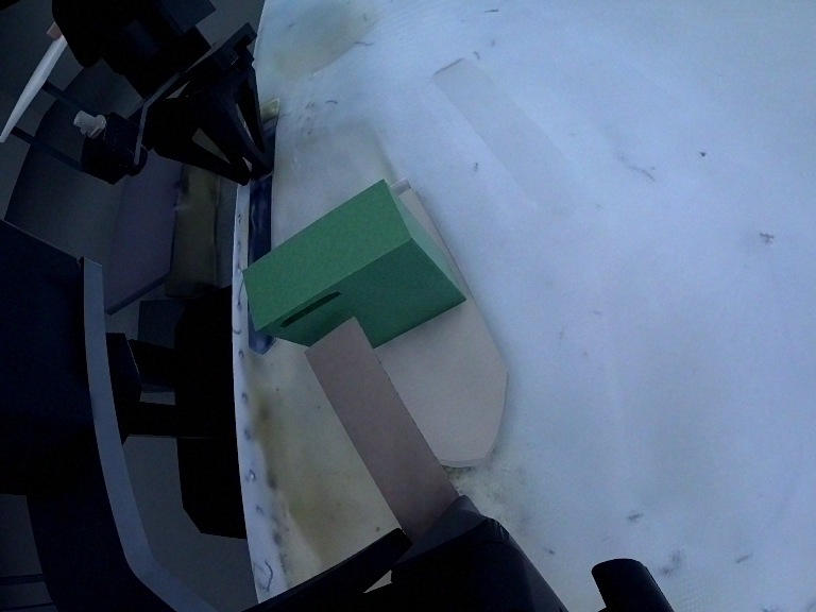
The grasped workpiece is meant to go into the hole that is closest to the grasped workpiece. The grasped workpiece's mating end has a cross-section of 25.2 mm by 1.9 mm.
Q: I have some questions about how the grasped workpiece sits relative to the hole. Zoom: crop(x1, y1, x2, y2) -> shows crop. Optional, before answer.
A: crop(190, 260, 520, 590)
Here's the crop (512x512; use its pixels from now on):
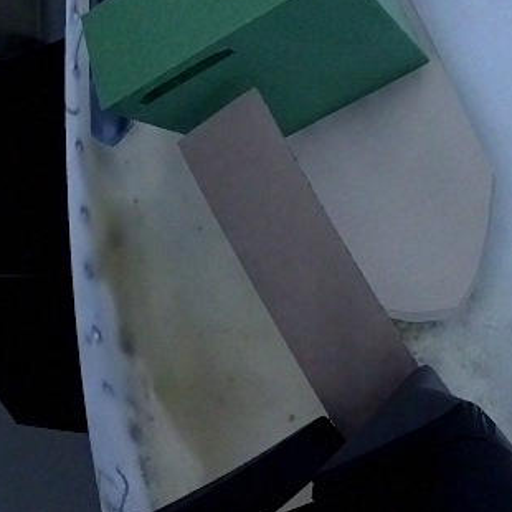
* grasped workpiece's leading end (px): [214, 115]
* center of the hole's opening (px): [183, 77]
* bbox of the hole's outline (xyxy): [139, 49, 234, 105]
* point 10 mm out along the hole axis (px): [194, 113]
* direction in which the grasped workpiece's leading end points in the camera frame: [-0.50, -0.81, 0.30]
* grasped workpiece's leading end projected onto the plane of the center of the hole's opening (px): [203, 81]
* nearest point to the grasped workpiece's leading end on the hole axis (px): [194, 112]

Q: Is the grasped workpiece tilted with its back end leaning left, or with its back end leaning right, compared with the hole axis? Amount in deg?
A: 9 degrees right

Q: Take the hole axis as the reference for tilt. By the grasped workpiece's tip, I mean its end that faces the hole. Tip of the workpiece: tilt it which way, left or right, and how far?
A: 9° to the right

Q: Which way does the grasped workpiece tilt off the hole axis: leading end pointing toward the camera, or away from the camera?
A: toward

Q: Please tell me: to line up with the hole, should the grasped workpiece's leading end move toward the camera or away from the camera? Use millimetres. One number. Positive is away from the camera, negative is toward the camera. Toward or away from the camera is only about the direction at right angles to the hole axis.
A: -5.5
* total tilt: 9 degrees
